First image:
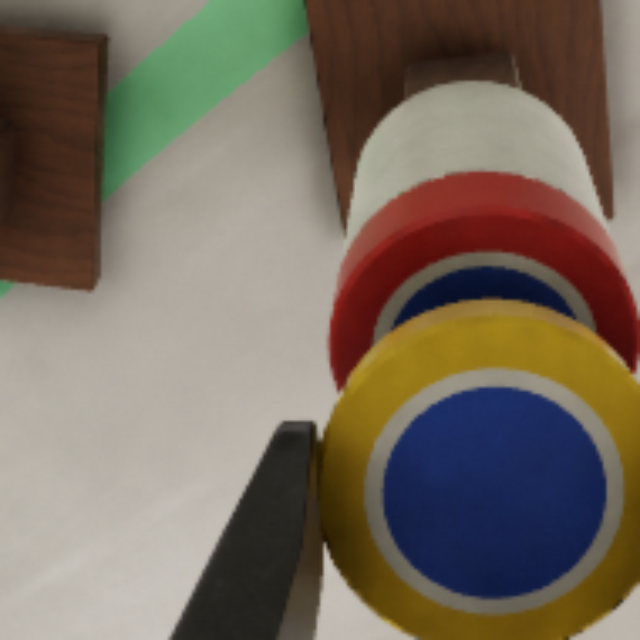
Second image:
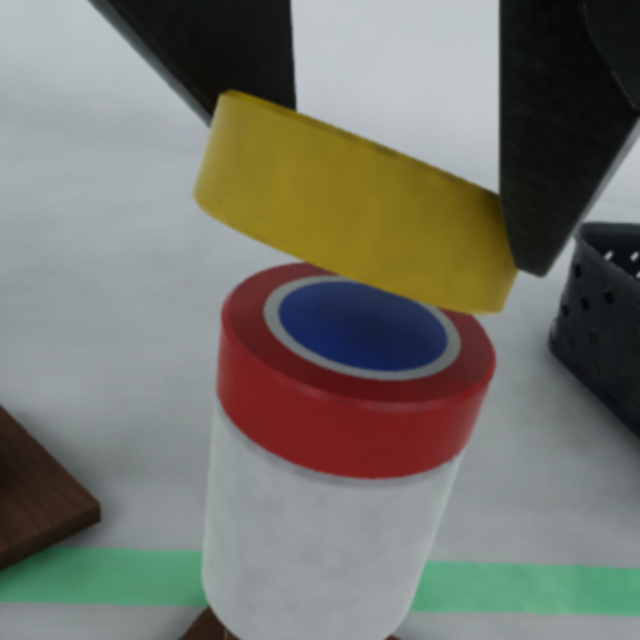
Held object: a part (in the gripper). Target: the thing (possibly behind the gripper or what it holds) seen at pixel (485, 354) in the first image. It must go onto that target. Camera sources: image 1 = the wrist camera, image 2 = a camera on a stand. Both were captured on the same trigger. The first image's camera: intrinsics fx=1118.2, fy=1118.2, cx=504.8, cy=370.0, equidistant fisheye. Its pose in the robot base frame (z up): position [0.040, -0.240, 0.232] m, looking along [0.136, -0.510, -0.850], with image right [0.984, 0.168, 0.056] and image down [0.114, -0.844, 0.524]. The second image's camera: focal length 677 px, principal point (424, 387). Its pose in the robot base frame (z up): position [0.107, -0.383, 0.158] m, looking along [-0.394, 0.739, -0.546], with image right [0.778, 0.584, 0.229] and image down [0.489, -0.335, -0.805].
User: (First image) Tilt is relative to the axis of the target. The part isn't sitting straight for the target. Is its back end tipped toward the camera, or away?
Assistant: Toward
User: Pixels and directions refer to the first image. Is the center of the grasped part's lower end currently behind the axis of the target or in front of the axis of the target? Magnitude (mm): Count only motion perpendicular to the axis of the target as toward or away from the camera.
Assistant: 8 mm behind
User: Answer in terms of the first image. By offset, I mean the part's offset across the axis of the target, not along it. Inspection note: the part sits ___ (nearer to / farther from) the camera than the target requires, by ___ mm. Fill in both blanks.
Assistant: Farther from, 8 mm
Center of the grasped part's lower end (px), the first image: (491, 461)
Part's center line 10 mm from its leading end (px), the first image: (493, 487)
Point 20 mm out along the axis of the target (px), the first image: (493, 444)
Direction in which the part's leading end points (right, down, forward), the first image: [-0.04, -0.21, 0.98]
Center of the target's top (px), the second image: (365, 322)
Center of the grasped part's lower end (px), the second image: (352, 256)
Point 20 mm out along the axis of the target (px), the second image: (392, 190)
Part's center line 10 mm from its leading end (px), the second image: (379, 179)
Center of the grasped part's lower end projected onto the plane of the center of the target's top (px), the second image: (336, 341)
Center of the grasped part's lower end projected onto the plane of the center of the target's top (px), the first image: (486, 404)
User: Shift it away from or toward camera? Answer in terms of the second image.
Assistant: Away
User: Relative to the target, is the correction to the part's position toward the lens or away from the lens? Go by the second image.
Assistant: Away from the lens
